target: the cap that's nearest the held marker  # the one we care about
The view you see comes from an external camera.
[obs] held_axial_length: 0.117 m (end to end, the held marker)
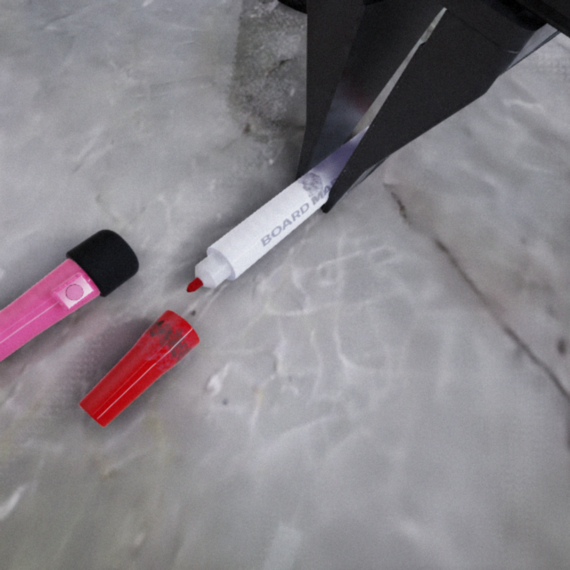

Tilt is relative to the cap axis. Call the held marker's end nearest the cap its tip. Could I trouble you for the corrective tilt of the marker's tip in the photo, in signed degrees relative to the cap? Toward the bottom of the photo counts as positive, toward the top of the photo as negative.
+4°

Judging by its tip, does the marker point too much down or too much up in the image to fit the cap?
up

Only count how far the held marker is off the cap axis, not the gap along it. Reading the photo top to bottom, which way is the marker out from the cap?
Toward the top

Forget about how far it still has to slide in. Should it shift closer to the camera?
Yes

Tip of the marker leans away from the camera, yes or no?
Yes

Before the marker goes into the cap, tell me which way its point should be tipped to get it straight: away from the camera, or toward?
Toward

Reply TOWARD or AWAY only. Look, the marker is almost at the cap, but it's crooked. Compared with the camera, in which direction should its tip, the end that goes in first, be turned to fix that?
TOWARD
